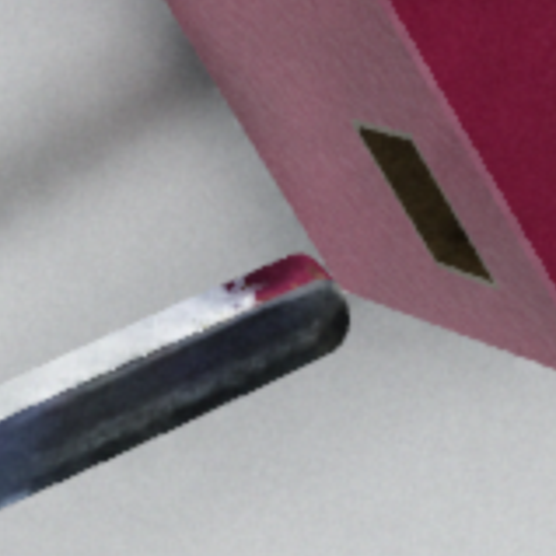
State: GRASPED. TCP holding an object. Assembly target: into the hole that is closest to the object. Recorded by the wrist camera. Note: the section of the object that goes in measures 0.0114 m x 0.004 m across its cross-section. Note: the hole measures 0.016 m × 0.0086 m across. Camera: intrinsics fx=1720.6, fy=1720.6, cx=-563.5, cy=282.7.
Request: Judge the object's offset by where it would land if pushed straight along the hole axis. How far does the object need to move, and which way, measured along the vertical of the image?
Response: 2 mm toward the top
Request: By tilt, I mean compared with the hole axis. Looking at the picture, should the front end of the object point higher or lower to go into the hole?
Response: higher
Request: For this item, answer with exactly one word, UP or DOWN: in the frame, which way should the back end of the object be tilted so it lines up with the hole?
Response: DOWN
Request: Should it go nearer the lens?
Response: Yes
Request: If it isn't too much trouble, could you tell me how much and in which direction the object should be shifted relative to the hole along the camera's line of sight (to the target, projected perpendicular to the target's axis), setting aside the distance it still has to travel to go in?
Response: 4 mm toward the camera
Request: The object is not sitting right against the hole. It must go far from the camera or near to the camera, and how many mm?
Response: Near to the camera, by 4 mm.
